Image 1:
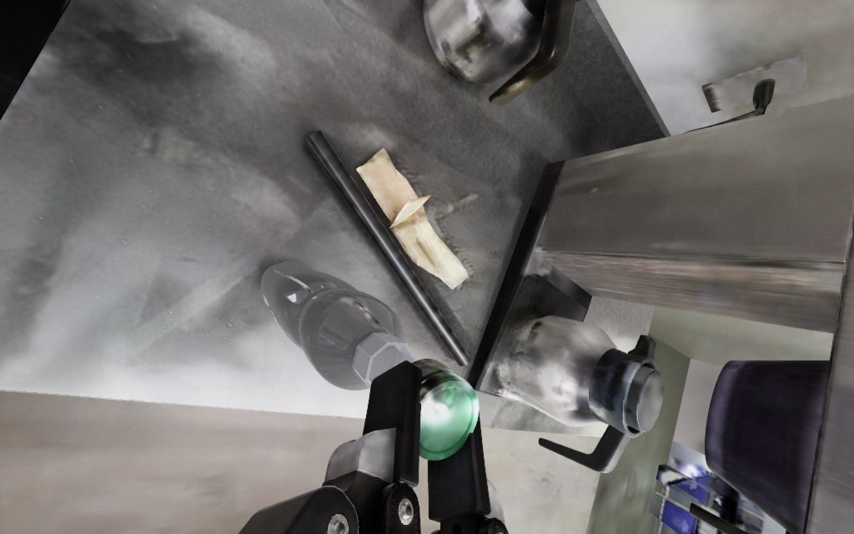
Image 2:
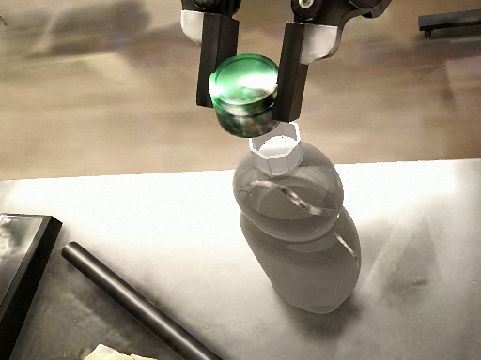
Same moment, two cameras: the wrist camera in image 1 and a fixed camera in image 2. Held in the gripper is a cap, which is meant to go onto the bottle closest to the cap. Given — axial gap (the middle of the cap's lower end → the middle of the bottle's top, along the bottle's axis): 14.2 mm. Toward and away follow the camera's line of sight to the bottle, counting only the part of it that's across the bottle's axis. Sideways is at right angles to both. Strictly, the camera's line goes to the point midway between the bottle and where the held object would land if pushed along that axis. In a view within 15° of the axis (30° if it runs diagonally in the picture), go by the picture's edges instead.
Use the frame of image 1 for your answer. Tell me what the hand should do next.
Swing the cap's rear end 3.9° up in the image and 3.6° away from the camera, pivoting on its leading end. Shift the cap 9.4 mm toward the camera. Then push it straight on.
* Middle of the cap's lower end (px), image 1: (421,394)
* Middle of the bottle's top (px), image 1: (392,368)
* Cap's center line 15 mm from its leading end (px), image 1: (439,413)
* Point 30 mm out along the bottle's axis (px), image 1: (430,399)
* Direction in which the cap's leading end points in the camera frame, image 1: [-0.47, -0.09, 0.88]
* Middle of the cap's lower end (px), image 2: (250,111)
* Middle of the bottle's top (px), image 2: (273,136)
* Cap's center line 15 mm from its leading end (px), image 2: (246,86)
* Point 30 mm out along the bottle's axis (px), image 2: (262,92)
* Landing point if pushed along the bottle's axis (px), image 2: (256,130)
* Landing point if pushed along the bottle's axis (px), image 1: (404,380)

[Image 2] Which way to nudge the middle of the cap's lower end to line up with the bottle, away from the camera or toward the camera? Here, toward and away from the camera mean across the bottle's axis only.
Toward

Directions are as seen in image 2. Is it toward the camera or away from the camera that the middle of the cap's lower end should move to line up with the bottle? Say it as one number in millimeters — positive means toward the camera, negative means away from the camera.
+6.3
